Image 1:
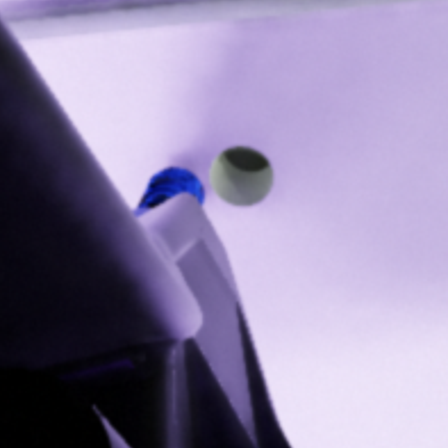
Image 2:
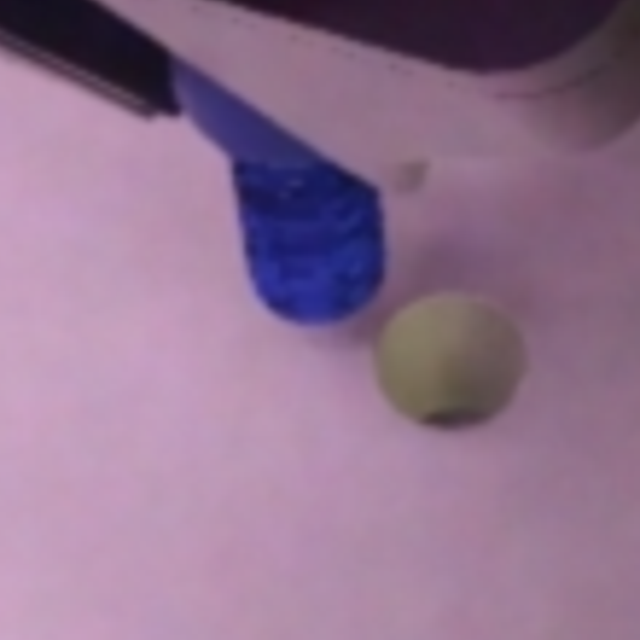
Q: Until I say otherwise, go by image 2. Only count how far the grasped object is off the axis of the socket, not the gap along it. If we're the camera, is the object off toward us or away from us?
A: away from us

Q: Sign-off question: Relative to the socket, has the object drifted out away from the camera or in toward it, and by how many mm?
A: Out away from the camera, 5.2 mm

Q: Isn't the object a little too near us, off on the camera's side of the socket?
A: No

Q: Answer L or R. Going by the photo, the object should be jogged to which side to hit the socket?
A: R

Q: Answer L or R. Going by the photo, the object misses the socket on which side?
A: L
